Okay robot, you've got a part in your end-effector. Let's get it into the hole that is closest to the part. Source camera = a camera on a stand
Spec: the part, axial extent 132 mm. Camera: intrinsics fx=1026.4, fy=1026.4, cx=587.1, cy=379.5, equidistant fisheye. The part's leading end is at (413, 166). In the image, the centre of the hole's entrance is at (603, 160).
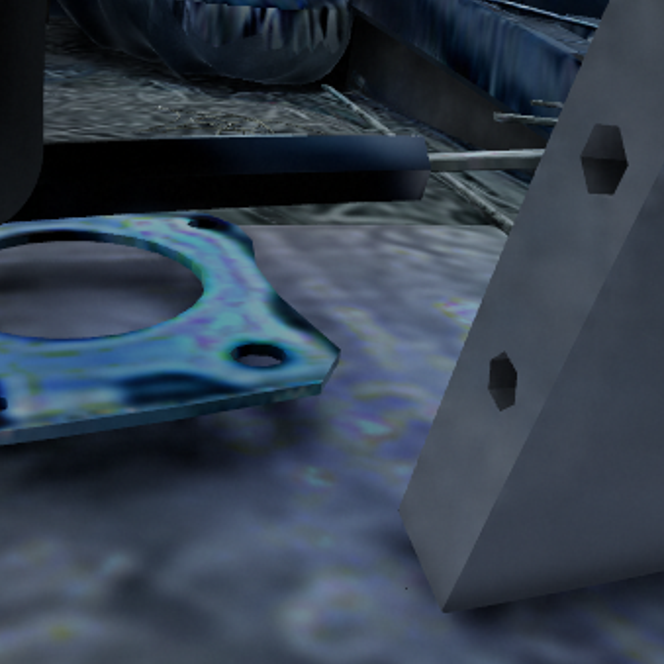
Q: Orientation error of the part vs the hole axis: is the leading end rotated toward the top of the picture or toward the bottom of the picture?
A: up

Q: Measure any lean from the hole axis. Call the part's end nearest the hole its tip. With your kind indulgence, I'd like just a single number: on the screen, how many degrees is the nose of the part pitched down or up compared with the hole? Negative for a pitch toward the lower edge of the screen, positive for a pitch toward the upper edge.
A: +3°

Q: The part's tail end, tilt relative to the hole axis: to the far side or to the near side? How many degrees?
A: near side, 3 degrees

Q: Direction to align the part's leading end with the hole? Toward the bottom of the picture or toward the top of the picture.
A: up

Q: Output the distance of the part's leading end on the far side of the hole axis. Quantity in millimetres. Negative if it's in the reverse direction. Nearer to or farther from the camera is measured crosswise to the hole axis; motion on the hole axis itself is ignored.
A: 1

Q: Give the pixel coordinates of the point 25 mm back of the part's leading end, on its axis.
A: (106, 176)

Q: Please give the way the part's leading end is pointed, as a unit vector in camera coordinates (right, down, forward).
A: [0.79, -0.12, 0.60]

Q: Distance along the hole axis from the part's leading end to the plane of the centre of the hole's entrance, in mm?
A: 18 mm

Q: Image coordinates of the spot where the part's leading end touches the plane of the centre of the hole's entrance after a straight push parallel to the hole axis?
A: (596, 177)

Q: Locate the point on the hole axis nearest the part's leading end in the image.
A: (419, 147)

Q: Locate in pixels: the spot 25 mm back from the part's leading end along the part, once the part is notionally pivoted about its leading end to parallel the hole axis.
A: (103, 158)
